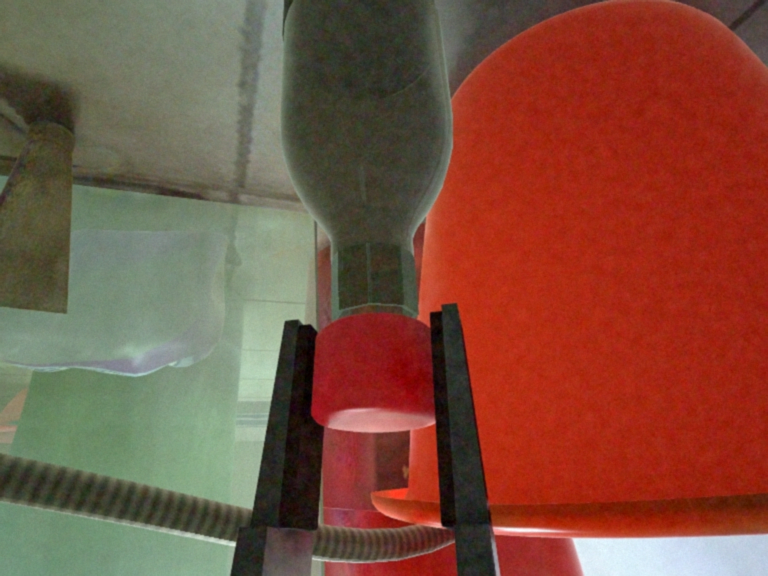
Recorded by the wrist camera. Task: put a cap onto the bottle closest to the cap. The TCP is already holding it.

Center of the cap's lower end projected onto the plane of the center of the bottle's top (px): (375, 300)
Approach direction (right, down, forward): [-0.05, -0.93, 0.38]
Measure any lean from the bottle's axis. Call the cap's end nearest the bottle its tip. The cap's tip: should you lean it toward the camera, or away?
toward
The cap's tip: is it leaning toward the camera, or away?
away
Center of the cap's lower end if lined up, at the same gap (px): (376, 348)
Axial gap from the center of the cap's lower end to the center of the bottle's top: 9.4 mm
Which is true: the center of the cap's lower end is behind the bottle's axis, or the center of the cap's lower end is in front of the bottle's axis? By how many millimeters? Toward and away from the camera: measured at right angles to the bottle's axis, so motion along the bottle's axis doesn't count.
14.9 mm in front
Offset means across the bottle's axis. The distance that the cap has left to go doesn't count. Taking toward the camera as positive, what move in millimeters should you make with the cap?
-14.9 mm
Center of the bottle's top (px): (375, 317)
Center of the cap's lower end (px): (376, 333)
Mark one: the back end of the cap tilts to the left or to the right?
left
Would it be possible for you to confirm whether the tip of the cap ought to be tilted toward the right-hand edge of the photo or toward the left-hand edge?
It ought to be tilted toward the left-hand edge.
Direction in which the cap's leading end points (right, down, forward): [-0.01, -0.89, 0.45]
